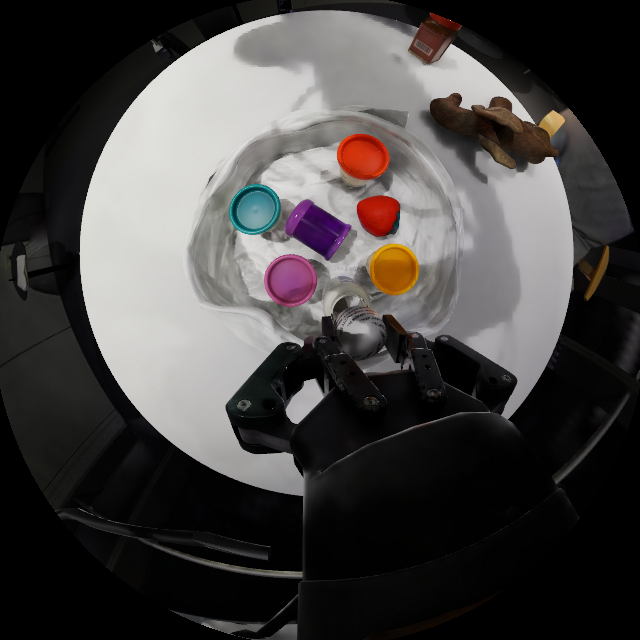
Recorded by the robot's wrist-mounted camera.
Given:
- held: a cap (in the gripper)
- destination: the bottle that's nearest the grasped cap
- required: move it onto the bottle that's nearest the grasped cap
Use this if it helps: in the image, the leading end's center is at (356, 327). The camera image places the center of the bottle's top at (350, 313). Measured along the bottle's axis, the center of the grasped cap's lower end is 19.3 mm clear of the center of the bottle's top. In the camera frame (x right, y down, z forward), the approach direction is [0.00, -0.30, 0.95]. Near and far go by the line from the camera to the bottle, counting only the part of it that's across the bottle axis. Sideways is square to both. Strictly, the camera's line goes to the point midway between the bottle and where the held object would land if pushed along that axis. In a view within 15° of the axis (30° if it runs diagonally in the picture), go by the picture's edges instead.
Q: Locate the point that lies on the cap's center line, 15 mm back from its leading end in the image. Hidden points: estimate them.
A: (360, 337)

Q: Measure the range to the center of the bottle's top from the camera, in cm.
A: 19.3 cm

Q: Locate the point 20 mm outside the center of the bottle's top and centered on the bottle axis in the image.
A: (353, 320)

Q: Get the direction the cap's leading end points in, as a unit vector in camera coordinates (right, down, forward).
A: [-0.03, -0.45, 0.89]

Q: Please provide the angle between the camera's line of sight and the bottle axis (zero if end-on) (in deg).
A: 17°

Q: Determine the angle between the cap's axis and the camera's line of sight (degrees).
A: 31°

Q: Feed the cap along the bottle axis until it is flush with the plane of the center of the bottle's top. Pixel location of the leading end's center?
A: (353, 319)

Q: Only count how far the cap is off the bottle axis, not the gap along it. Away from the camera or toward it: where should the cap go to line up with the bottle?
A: Toward it

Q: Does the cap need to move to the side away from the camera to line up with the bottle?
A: No

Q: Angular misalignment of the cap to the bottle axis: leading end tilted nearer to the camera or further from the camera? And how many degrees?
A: Nearer, 9°

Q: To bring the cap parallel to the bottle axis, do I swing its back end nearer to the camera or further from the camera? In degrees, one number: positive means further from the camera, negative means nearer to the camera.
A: -9

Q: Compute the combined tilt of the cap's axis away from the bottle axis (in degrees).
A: 10°
